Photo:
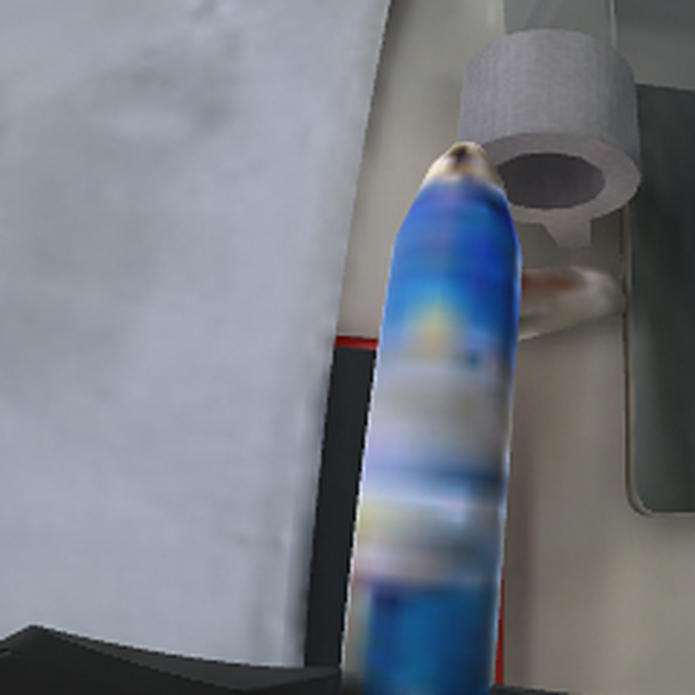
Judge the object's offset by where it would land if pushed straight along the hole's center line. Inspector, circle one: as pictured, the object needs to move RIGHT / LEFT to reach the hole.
Right

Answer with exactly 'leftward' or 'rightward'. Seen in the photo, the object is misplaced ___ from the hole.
leftward

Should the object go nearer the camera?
No
